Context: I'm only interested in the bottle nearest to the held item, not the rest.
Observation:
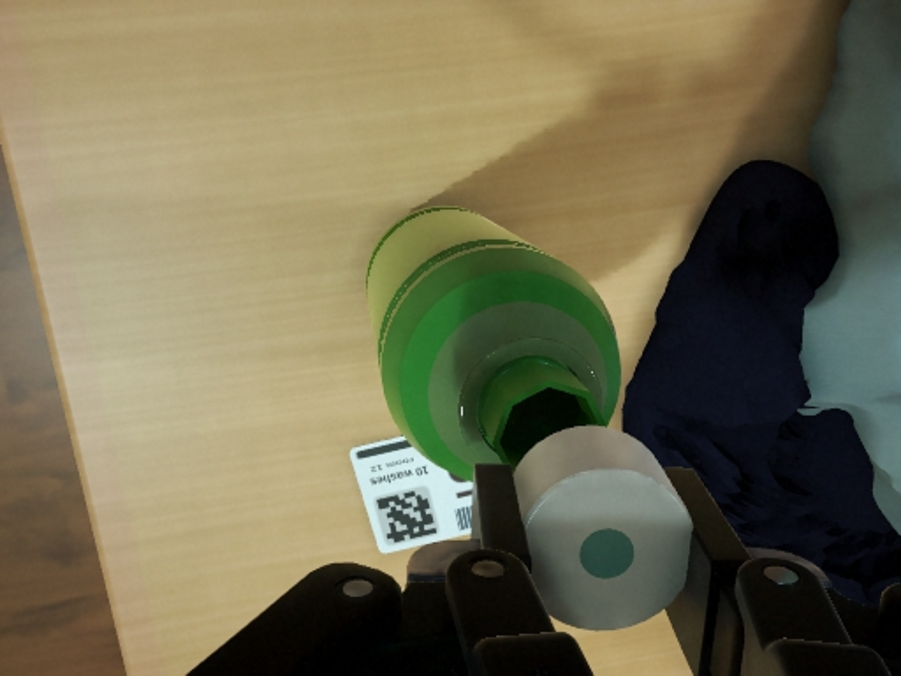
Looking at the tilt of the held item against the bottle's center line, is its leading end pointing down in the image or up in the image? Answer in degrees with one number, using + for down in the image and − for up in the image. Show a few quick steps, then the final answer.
Leading end at (586, 499)
20 mm back along its center line: (606, 552)
If it were straight, that would be at (619, 547)
The difference has a component of 4.4 px down in the image
At about 5.59 px/mm, that's 4.4 / 5.59 = 0.8 mm
Its rear end leans asin(0.8 / 20) = 2° that way, so its leading end points up in the image
So: -2
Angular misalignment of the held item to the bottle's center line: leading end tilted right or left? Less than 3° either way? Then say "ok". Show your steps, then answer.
Leading end at (586, 499)
20 mm back along its center line: (606, 552)
If it were straight, that would be at (619, 547)
The difference has a component of 12.6 px left
At about 5.89 px/mm, that's 12.6 / 5.89 = 2.1 mm
Its rear end leans asin(2.1 / 20) = 6° that way, so its leading end points right
So: Right
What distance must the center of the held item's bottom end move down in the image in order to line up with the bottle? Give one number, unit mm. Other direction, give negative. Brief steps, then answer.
Leading end at (586, 499), bottle at (550, 437)
Gap along the axis ≈ 21.2 mm
Pushed straight on, it lands at (559, 459)
Its miss has a component of 22.3 px down in the image
Scale that way ≈ 4.53 px/mm
Offset = 22.3 / 4.53 = 4.9 mm
So: -4.9
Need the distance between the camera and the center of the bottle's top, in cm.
18.8 cm
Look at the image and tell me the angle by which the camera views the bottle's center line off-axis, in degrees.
23
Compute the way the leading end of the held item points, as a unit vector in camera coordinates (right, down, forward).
[-0.02, -0.26, 0.96]
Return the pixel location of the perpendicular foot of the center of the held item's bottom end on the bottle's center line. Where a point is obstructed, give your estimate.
(577, 474)
